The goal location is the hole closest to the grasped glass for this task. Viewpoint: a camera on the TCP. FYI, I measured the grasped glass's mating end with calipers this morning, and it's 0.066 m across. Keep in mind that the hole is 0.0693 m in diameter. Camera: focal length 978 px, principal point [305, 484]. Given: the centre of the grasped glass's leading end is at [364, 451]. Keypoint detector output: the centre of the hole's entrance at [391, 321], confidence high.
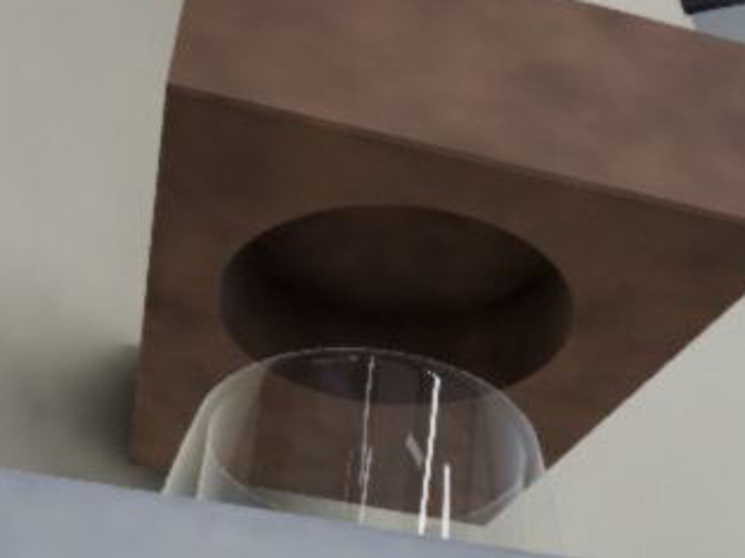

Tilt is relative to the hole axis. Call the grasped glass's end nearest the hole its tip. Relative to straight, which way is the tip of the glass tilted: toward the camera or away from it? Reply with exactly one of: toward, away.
away
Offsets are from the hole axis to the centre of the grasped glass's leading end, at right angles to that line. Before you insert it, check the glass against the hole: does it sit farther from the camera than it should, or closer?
Closer
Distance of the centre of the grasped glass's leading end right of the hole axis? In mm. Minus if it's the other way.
-3.0
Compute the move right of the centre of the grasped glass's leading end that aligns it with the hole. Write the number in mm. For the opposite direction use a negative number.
3.0
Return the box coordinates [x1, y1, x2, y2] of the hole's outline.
[217, 204, 573, 404]
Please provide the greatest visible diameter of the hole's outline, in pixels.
356
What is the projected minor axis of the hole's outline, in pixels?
199
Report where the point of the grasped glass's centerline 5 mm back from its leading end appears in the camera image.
[361, 476]
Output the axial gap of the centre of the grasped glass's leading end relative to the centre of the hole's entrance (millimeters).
35.3
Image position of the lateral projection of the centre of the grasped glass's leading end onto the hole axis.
[378, 484]
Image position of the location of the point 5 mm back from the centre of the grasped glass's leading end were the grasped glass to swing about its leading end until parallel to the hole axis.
[362, 477]
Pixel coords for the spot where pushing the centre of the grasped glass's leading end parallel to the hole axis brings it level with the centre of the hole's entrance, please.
[379, 278]
